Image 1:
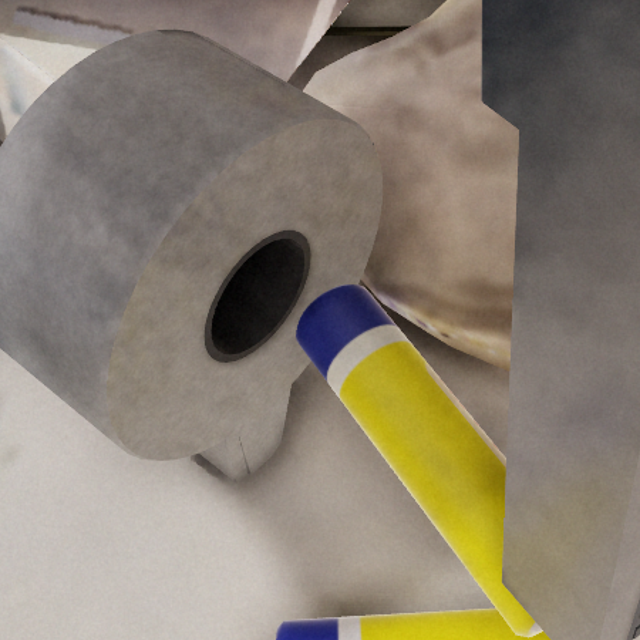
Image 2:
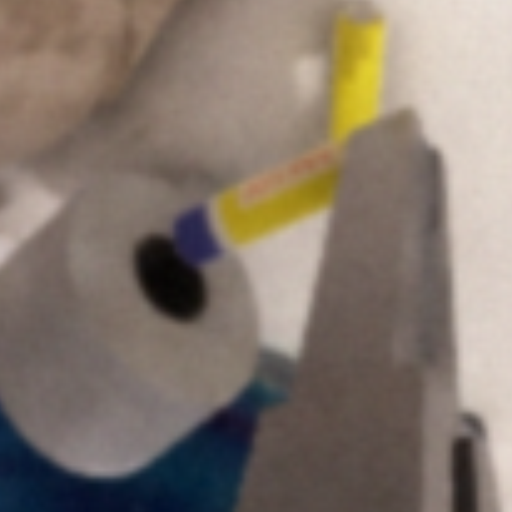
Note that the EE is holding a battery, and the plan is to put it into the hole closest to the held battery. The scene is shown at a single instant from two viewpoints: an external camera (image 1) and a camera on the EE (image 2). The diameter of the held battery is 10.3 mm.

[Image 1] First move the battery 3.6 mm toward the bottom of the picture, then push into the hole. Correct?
No. Tilt the battery's back end 15 degrees toward the top of the picture and 6 degrees to the far side, pivoting on its leading end. Then make that move, and push it straight in.
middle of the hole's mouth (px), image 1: [259, 297]
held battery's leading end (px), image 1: [323, 305]
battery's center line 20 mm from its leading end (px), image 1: [420, 428]
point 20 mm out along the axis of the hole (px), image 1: [389, 387]
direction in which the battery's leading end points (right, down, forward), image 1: [-0.55, -0.68, 0.48]
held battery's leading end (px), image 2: [179, 244]
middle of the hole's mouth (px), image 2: [171, 277]
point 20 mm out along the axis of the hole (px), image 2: [244, 215]
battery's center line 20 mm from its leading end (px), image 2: [274, 200]
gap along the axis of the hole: 6.7 mm
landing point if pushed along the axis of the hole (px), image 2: [155, 264]
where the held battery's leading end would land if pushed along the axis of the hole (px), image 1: [282, 277]
